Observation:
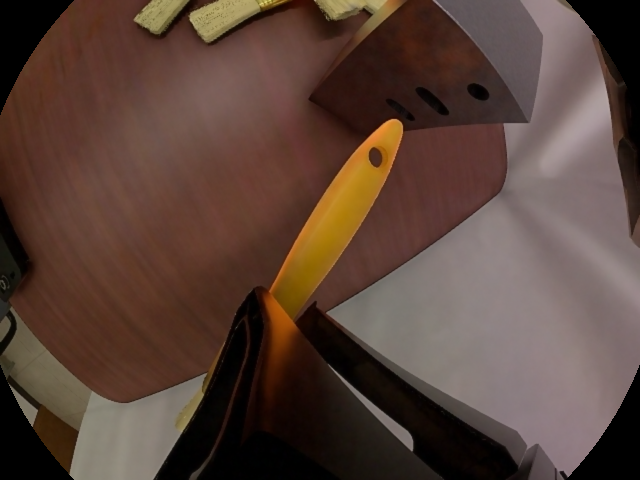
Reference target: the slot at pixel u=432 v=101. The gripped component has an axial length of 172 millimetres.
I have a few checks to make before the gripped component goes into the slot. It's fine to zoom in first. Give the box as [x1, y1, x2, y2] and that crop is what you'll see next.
[260, 40, 490, 270]
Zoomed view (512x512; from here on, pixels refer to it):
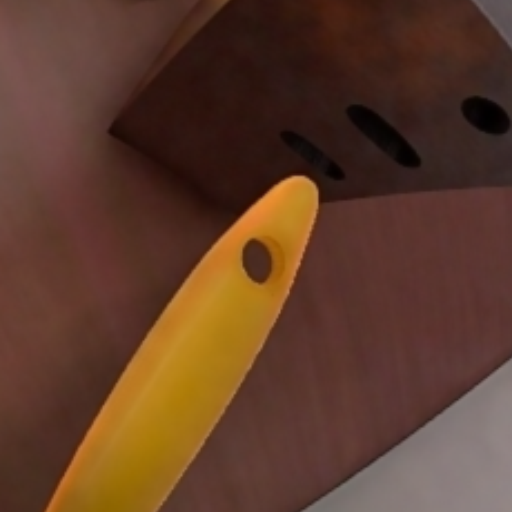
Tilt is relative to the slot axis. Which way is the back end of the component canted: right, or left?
It's canted left.
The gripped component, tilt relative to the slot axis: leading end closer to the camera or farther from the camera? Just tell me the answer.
Farther
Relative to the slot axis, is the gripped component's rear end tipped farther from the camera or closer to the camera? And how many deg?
Closer, 6°
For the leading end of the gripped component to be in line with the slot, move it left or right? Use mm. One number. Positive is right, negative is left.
+8
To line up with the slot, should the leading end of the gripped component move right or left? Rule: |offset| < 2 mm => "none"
Right
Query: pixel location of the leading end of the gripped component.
(307, 181)
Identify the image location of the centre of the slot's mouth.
(384, 137)
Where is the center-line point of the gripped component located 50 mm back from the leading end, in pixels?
(144, 440)
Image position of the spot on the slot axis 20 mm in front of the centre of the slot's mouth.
(340, 225)
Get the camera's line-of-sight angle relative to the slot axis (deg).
57°
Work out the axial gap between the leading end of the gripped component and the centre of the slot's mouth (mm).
16 mm
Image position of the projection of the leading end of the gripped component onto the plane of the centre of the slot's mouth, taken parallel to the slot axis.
(344, 112)
